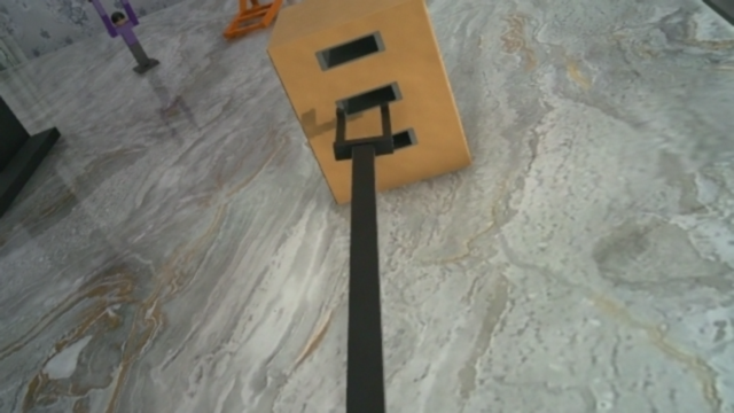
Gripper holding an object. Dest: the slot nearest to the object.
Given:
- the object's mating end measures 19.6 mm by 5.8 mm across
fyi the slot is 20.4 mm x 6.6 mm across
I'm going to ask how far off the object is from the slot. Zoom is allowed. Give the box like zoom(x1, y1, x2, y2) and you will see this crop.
zoom(260, 60, 450, 250)
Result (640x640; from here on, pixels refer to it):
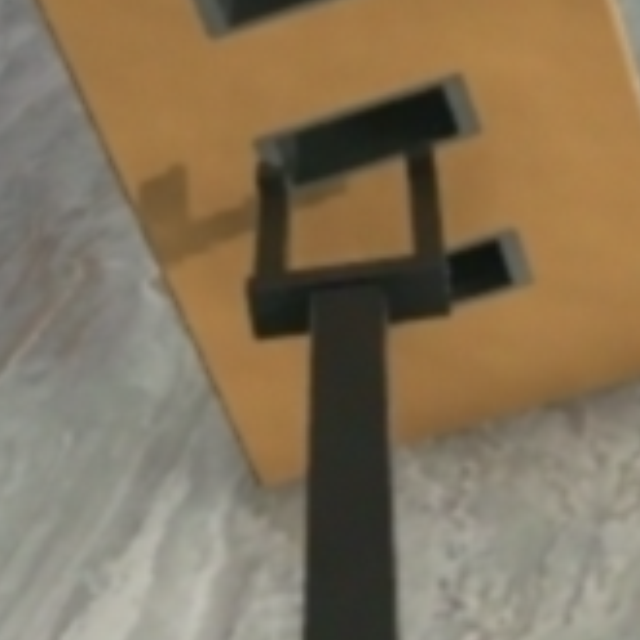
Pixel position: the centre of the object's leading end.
(347, 172)
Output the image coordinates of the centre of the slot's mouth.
(367, 136)
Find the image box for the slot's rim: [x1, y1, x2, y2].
[273, 83, 460, 187]
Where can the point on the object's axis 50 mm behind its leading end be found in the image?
(349, 379)
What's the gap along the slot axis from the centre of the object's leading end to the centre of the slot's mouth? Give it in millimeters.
9 mm
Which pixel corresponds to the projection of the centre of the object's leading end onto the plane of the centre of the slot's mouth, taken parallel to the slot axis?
(347, 136)
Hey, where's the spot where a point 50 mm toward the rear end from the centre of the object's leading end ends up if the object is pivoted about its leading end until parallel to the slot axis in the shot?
(349, 411)
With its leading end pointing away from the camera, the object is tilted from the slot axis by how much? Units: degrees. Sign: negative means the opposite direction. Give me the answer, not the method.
4
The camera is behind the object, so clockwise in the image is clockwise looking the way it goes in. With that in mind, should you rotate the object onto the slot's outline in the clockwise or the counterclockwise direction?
Rotate it in the counterclockwise direction.
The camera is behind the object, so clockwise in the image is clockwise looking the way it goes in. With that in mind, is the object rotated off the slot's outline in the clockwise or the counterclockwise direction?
It's rotated off in the clockwise direction.
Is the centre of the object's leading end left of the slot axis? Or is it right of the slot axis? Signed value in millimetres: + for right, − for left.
-2
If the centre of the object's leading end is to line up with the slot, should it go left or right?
Right
